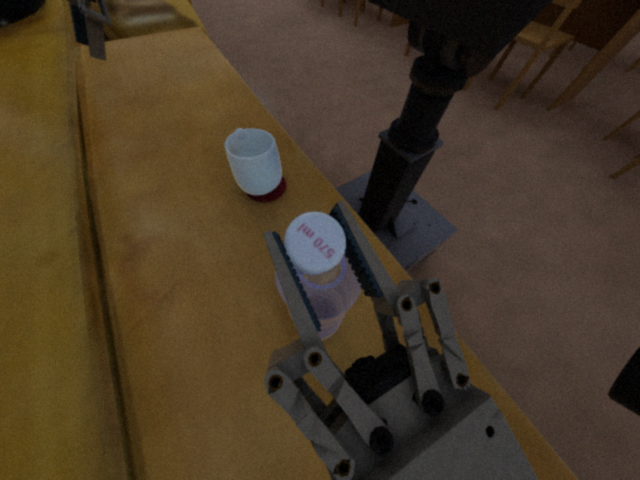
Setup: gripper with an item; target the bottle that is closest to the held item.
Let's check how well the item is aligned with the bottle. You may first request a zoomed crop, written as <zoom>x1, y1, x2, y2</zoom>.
<zoom>250, 200, 350, 300</zoom>
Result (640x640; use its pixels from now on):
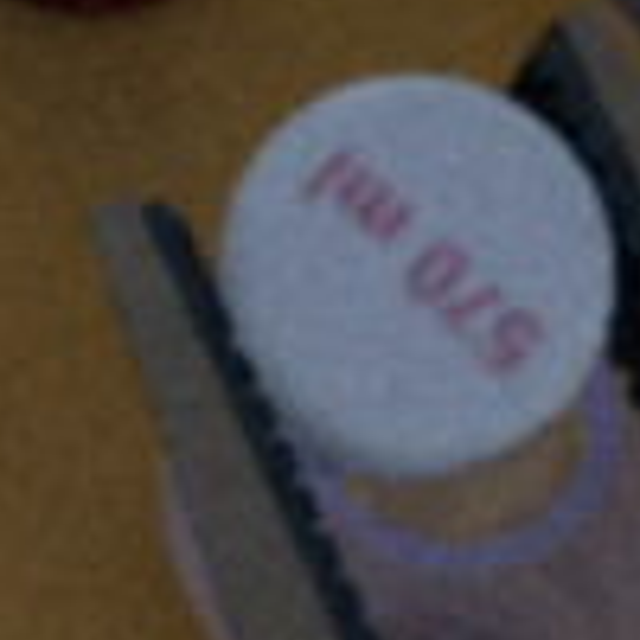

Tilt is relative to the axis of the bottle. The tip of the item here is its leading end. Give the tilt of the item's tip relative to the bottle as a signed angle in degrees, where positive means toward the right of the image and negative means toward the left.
-8°

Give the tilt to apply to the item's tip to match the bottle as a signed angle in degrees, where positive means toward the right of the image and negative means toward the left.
+8°

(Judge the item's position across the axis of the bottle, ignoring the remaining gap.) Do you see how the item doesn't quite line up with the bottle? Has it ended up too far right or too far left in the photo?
It's ended up too far left.

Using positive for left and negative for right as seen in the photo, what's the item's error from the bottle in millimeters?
+5.5 mm

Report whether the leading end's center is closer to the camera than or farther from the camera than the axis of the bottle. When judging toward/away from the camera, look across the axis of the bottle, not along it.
Farther

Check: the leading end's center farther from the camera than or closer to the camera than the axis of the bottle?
Farther

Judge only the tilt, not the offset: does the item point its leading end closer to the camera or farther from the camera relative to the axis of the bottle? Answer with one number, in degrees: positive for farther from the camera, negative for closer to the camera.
+18

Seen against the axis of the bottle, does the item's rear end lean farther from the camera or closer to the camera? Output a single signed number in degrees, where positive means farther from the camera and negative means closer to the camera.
-18
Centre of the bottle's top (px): (449, 357)
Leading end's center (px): (394, 302)
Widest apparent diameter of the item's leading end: 351 px
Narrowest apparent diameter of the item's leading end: 342 px
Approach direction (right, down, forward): [-0.02, 0.49, 0.87]
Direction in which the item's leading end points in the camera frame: [-0.16, 0.20, 0.97]
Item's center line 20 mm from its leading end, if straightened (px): (390, 193)
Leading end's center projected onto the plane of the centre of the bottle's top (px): (394, 333)
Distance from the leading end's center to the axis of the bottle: 6.0 mm
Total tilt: 19 deg
